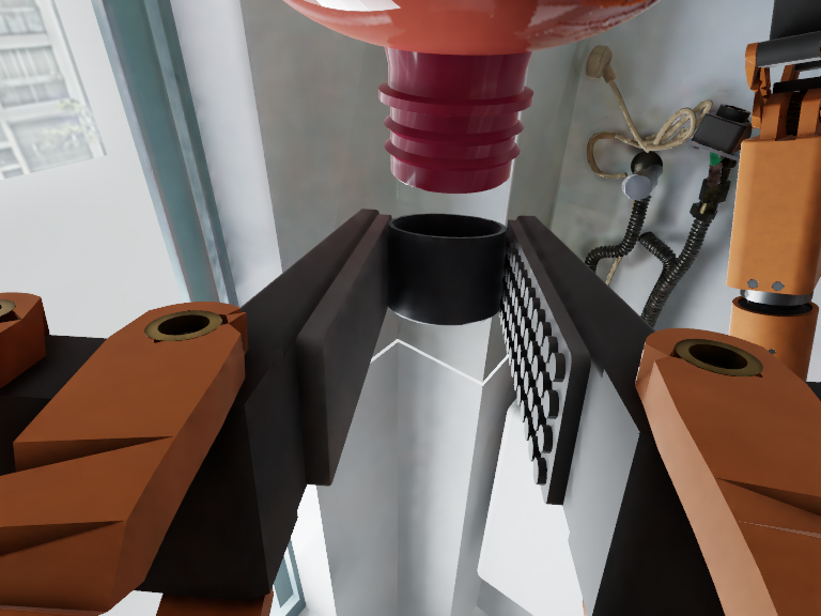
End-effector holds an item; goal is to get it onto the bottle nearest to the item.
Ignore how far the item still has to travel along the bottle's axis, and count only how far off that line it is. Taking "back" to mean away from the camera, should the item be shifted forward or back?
forward

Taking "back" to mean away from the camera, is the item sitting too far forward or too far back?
too far back

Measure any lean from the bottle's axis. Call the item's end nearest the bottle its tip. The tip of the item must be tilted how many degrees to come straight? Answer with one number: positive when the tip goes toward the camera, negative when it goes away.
+13°

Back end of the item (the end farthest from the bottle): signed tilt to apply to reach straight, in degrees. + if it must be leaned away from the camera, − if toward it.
13°
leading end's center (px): (447, 224)
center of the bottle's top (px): (450, 172)
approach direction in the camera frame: [0.02, -0.82, -0.57]
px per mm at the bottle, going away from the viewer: 1.8
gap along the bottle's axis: 14 mm
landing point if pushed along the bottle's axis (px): (451, 160)
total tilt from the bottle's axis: 13°
